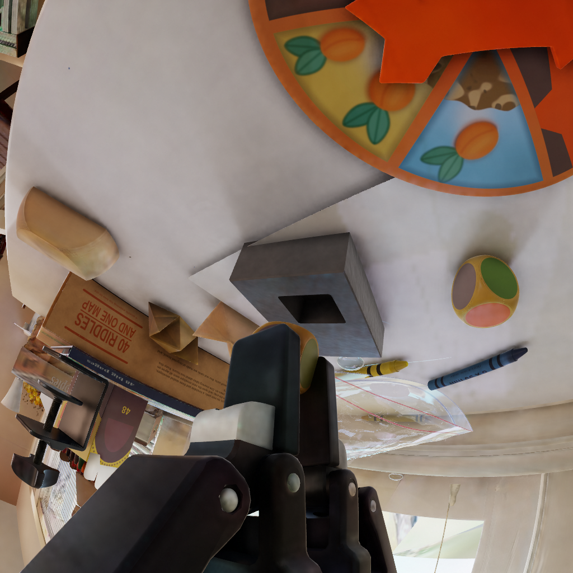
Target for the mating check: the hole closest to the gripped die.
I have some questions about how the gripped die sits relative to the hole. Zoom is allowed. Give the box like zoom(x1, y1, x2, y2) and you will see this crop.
zoom(200, 210, 400, 410)
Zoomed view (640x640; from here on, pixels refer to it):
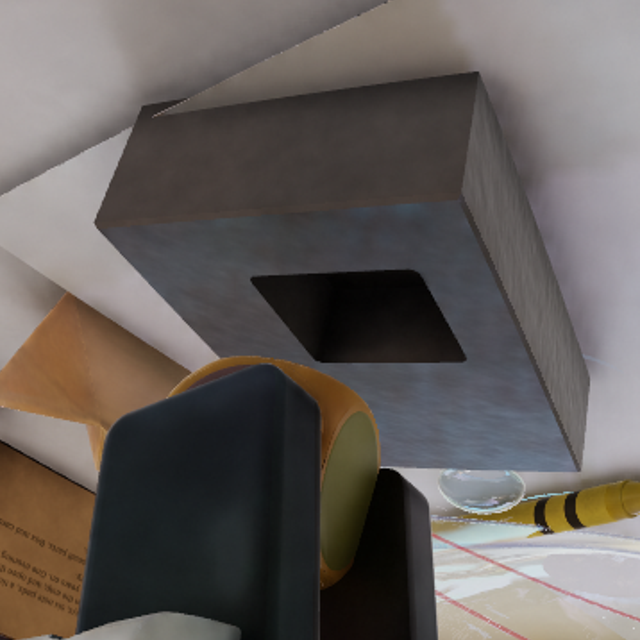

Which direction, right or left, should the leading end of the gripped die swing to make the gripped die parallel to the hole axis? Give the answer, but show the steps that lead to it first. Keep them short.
Leading end at x=291, y=397
10 mm back along its center line: x=263, y=480
If it were straight, that would be at x=269, y=482
The difference has a component of 5.9 px left
At about 9.57 px/mm, that's 5.9 / 9.57 = 0.6 mm
Its rear end leans asin(0.6 / 10) = 3° that way, so its leading end points right
Answer: Left

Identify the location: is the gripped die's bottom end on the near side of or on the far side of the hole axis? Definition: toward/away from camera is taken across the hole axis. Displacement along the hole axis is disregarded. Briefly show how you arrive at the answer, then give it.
Leading end at x=291, y=397, hole at x=361, y=321
Gap along the axis ≈ 13.7 mm
Pushed straight in, it lands at x=318, y=291
Its miss has a component of 19.2 px to the near side
Scale that way ≈ 4.11 px/mm
Offset = 19.2 / 4.11 = 4.7 mm
Answer: Near side

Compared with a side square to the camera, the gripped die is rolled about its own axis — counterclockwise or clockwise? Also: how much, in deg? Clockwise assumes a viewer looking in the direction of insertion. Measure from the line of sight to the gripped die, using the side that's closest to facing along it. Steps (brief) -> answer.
Across its leading end, its midline runs from x=214, y=386 to x=374, y=407
Square to the camera, that would run from x=207, y=369 to x=375, y=424
So it's rolled about 26° counterclockwise
Answer: Counterclockwise, 26°

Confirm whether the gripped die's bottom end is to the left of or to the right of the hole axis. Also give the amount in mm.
Left, 5.8 mm

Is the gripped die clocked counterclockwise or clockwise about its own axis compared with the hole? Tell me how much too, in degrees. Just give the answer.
Clockwise, 6°

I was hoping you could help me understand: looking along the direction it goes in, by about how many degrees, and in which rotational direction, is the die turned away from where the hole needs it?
6° clockwise

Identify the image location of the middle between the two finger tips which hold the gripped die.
x=280, y=459

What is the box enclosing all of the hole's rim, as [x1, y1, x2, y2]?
[246, 268, 469, 363]

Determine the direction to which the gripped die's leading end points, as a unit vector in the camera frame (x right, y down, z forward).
[0.29, -0.81, 0.52]

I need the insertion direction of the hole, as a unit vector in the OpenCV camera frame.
[0.23, -0.82, 0.52]

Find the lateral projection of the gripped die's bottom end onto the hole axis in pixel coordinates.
x=338, y=424
